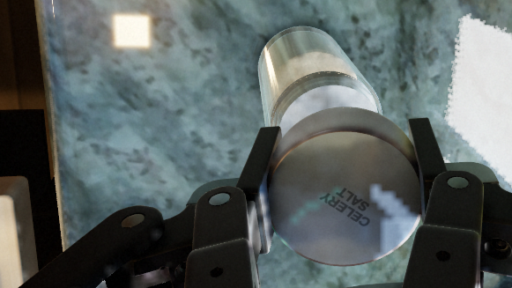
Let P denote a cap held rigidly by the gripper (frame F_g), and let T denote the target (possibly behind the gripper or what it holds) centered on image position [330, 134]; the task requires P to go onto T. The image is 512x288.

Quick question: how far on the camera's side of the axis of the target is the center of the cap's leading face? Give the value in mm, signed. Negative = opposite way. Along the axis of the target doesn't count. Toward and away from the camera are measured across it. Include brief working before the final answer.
Leading end at (344, 174), target at (330, 134)
Gap along the axis ≈ 24.7 mm
Pushed straight on, it lands at (330, 139)
Its miss has a component of 4.0 px further from the camera
Scale that way ≈ 2.5 px/mm
Offset = 4.0 / 2.5 = 1.6 mm
So: -1.6

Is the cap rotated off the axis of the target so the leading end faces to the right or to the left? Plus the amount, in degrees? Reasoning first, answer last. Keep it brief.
Leading end at (344, 174)
10 mm back along its center line: (344, 192)
If it were straight, that would be at (352, 192)
The difference has a component of 7.4 px to the left
At about 3.51 px/mm, that's 7.4 / 3.51 = 2.1 mm
Its tail end leans asin(2.1 / 10) = 12° that way, so its leading end points to the right
So: Right, 12°

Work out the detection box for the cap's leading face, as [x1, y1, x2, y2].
[270, 106, 418, 236]

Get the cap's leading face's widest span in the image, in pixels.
148 px

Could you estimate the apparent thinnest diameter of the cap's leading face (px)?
130 px

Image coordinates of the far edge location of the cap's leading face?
(368, 234)

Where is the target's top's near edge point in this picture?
(310, 85)

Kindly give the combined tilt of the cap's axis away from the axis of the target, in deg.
13°
